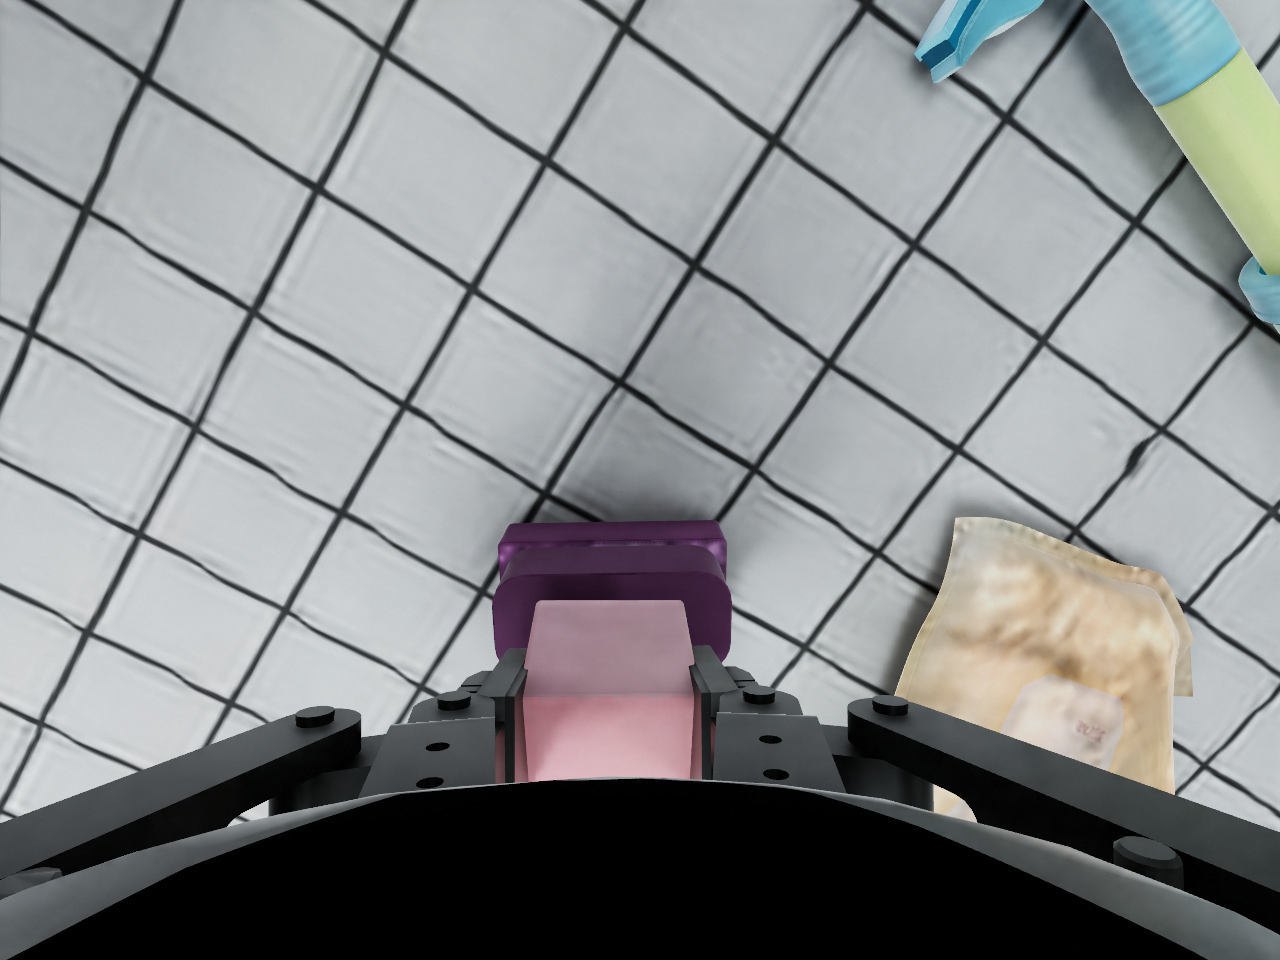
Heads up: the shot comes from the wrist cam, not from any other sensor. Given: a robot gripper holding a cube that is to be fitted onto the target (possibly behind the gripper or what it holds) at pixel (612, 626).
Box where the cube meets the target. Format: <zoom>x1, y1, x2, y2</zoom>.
<zoom>390, 410, 850, 870</zoom>
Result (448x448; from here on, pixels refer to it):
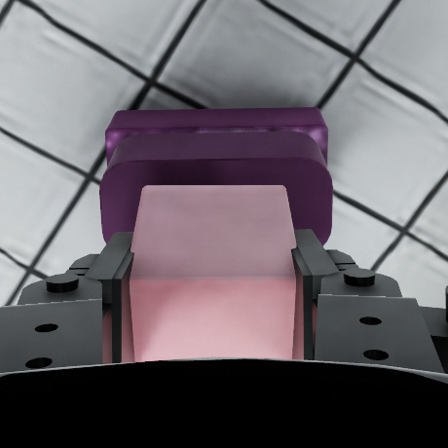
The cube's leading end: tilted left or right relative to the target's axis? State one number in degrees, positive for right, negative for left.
-1
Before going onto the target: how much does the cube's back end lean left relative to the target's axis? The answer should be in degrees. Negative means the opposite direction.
-1
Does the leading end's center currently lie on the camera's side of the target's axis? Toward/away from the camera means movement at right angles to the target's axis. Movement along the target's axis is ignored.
No
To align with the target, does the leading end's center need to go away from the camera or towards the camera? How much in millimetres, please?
1.6 mm towards
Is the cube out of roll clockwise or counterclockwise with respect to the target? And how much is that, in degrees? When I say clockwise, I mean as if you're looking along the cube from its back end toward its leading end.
1° clockwise
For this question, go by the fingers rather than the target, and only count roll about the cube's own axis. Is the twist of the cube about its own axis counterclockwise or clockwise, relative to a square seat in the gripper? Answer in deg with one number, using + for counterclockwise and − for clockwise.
-1
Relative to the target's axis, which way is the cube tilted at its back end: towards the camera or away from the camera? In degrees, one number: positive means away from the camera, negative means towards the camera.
8
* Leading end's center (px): (214, 241)
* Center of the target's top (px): (216, 210)
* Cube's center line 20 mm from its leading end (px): (214, 300)
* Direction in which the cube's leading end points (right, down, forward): [-0.04, -0.37, 0.93]
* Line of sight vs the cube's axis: 37°
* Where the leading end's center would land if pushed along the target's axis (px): (215, 216)
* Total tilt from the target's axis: 8°
